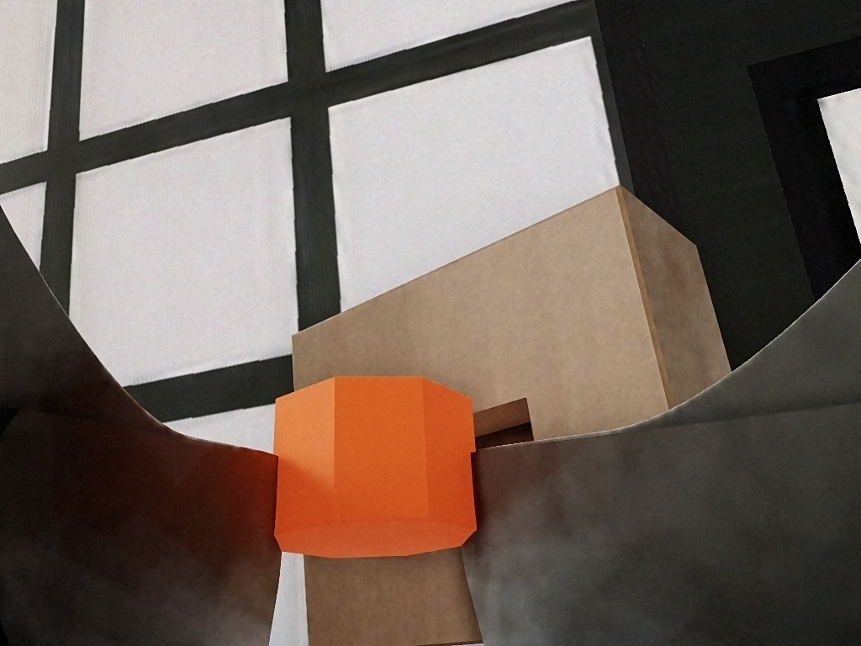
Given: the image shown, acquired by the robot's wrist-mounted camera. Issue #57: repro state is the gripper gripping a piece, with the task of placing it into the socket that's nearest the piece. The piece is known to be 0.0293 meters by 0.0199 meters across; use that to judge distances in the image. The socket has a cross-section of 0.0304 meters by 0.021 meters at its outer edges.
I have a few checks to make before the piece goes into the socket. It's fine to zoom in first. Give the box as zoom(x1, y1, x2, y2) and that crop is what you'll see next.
zoom(190, 156, 680, 646)
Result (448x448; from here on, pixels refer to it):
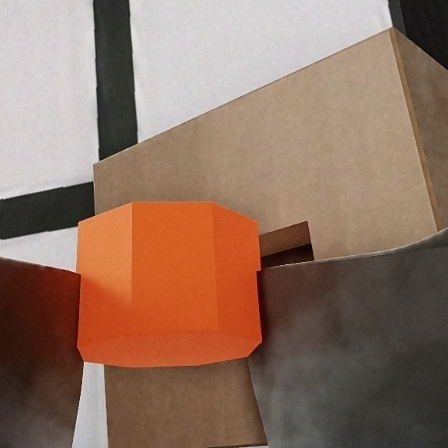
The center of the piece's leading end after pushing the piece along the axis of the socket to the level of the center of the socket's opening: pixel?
(256, 306)
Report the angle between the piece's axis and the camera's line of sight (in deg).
39
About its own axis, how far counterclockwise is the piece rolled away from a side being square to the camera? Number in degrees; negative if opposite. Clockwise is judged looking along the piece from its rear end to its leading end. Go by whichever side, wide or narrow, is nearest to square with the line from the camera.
21
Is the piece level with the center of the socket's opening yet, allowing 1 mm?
no
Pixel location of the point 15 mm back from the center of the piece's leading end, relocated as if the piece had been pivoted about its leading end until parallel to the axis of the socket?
(165, 301)
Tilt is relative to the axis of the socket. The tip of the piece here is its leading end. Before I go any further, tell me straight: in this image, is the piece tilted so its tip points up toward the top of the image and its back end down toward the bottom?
No
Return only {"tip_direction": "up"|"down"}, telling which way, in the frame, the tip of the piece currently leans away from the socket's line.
{"tip_direction": "down"}
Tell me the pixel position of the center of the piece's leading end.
(222, 304)
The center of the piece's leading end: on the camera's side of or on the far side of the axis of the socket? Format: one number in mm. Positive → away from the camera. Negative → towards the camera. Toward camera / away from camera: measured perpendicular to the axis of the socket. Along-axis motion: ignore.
-1.5
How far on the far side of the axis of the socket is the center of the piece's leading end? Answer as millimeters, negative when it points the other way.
-1.5
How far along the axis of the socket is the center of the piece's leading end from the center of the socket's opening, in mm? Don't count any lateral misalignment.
10.5 mm
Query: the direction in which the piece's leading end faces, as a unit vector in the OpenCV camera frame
[0.61, 0.32, 0.72]
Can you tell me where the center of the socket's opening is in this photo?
(250, 292)
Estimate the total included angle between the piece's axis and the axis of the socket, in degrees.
7
